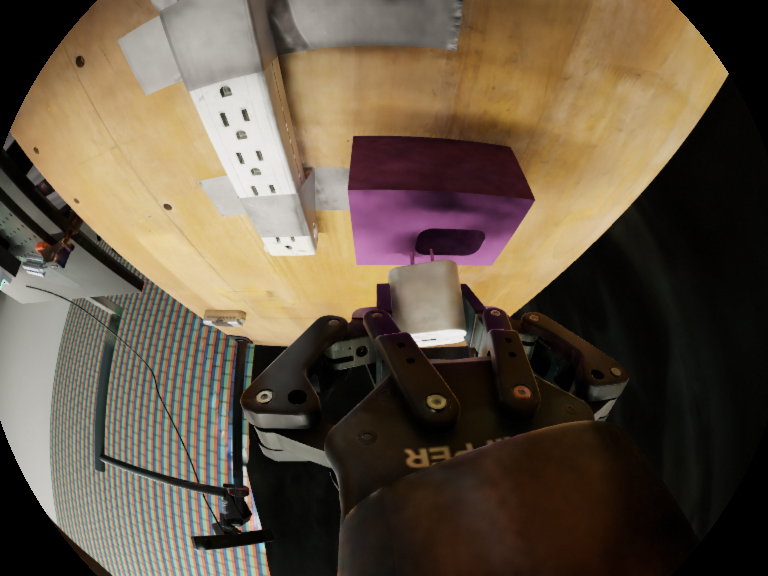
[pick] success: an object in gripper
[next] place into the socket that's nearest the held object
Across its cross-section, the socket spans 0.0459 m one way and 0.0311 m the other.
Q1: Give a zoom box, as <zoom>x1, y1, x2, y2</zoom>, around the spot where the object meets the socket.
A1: <zoom>290, 140, 530, 380</zoom>
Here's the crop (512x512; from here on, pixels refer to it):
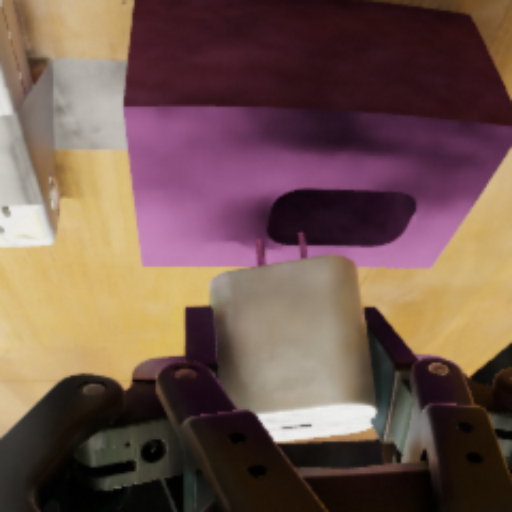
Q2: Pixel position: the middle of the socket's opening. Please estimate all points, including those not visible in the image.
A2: (341, 219)
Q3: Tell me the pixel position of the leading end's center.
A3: (280, 238)
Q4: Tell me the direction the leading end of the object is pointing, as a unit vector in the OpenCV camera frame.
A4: [-0.01, -0.89, 0.45]
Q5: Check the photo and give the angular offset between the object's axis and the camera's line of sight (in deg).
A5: 56 degrees
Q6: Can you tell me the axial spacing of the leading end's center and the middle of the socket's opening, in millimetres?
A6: 8.2 mm
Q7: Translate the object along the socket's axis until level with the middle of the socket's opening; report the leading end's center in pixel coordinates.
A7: (278, 216)
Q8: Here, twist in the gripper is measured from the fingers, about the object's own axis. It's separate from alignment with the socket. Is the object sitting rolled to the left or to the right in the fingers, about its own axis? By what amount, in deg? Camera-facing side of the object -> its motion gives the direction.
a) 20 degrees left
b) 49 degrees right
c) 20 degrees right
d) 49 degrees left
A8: a
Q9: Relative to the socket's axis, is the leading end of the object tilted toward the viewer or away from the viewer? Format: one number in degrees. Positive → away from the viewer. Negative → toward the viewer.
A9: 1
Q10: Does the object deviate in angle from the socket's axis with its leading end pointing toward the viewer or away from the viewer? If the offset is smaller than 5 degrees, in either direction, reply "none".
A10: none
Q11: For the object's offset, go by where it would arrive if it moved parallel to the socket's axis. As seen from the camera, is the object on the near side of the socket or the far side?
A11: near
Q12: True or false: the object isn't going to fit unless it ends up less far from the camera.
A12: False
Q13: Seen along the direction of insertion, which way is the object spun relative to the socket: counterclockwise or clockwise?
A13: It's spun counterclockwise.
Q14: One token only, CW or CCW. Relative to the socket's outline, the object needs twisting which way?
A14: CW
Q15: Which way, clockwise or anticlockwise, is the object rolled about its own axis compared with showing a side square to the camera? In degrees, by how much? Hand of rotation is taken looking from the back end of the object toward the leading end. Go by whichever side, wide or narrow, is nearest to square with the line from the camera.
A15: anticlockwise, 8 degrees
